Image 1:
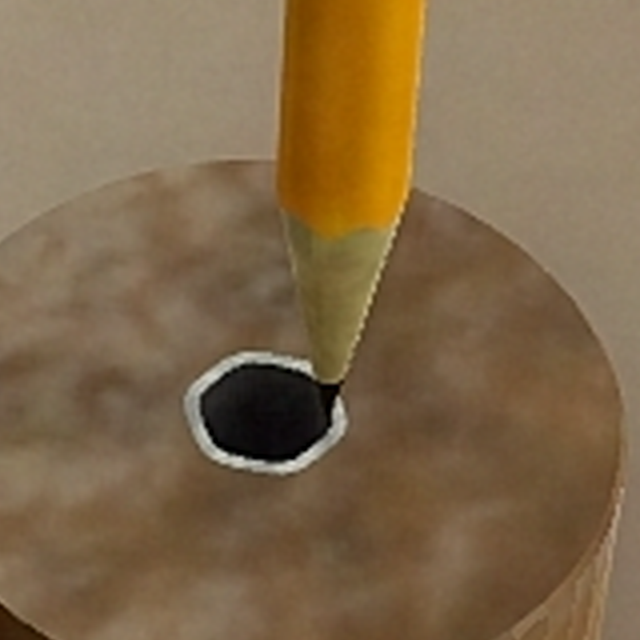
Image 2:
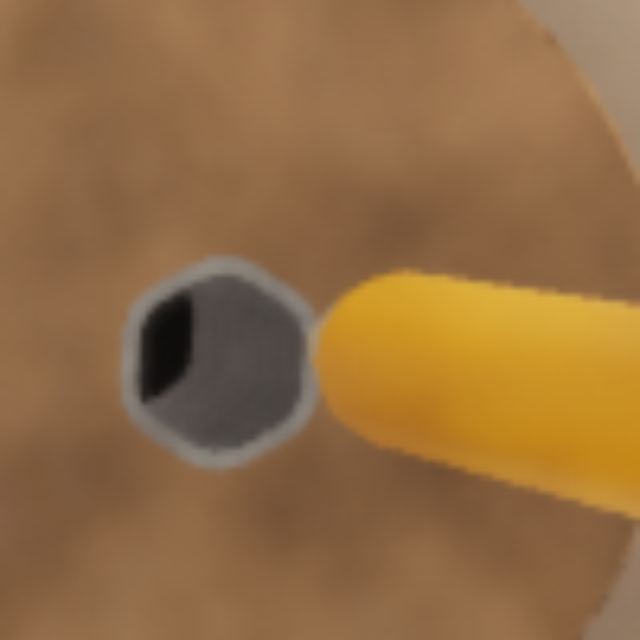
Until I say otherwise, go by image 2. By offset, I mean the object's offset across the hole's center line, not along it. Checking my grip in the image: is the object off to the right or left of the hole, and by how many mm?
Right, 3.7 mm
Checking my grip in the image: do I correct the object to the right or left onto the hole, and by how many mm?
Left, 3.7 mm
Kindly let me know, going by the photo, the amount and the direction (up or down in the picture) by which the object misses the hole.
Up, 1.1 mm
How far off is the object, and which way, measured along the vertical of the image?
1.1 mm toward the top
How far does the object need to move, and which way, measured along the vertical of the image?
1.1 mm toward the bottom
